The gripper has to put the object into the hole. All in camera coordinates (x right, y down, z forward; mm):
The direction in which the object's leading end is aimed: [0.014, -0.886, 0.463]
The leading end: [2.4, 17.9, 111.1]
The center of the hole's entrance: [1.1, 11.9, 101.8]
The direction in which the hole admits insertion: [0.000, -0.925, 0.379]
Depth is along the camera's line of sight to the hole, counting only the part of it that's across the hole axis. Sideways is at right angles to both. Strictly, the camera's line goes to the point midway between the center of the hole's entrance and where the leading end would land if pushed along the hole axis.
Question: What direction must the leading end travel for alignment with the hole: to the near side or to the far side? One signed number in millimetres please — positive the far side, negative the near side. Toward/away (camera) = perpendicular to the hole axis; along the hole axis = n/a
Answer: -10.9
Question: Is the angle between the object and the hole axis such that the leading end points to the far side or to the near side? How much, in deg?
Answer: far side, 5°
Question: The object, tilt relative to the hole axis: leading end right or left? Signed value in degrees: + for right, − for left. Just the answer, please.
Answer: 1
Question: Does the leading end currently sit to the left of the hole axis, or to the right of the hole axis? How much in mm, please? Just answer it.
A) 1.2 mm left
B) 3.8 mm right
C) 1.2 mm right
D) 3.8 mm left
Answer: C
